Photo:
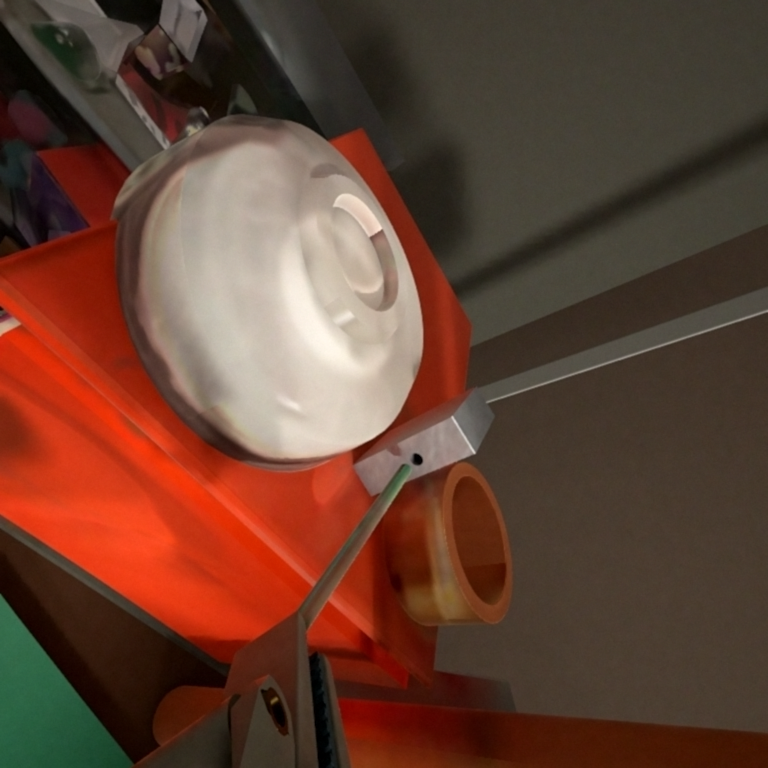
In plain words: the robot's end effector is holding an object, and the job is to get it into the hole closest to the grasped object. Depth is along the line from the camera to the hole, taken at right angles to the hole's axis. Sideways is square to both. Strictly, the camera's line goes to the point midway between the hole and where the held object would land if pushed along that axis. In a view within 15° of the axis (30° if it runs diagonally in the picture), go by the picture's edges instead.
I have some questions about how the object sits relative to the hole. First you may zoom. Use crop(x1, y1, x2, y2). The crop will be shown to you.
crop(350, 420, 450, 520)
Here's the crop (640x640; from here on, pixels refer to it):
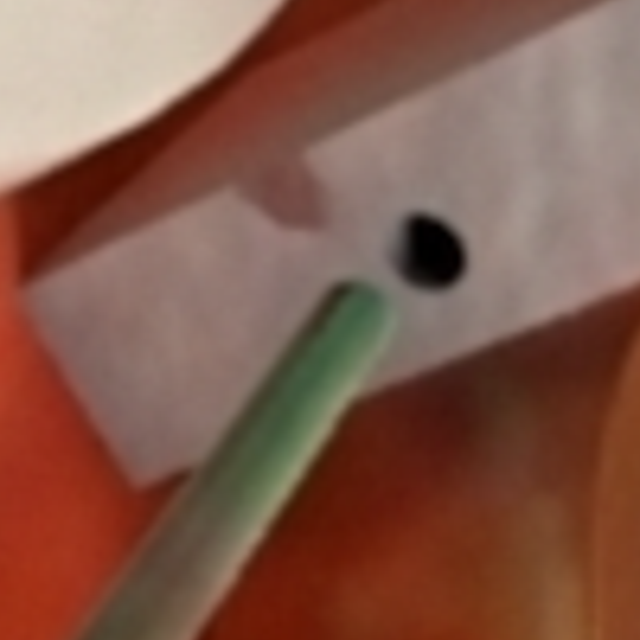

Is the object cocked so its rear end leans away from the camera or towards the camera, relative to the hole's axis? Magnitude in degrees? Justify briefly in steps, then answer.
If it were straight, the object would be seen about 37° from end-on
It's seen about 38° from end-on
Its rear end leans 38 - 37 = 1° away from the camera, so its leading end points towards the camera
=> 1° away

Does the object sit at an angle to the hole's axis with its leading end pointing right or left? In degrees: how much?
3° left

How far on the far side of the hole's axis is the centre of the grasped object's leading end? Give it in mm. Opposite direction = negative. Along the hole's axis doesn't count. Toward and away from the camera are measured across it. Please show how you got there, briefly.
Leading end at [357, 311], hole at [426, 252]
Gap along the axis ≈ 7.2 mm
Pushed straight in, it lands at [389, 272]
Its miss has a component of 39.4 px away from the camera
Scale that way ≈ 9.29 px/mm
Offset = 39.4 / 9.29 = 4.2 mm
=> +4.2

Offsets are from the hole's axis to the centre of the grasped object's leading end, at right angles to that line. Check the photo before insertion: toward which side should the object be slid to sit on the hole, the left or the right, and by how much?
The right, 1.3 mm

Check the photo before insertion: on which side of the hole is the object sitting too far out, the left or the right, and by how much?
The left, 1.3 mm

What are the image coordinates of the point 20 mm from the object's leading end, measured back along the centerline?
[268, 443]

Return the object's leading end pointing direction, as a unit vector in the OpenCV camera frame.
[0.40, -0.33, 0.85]

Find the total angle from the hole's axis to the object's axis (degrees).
3
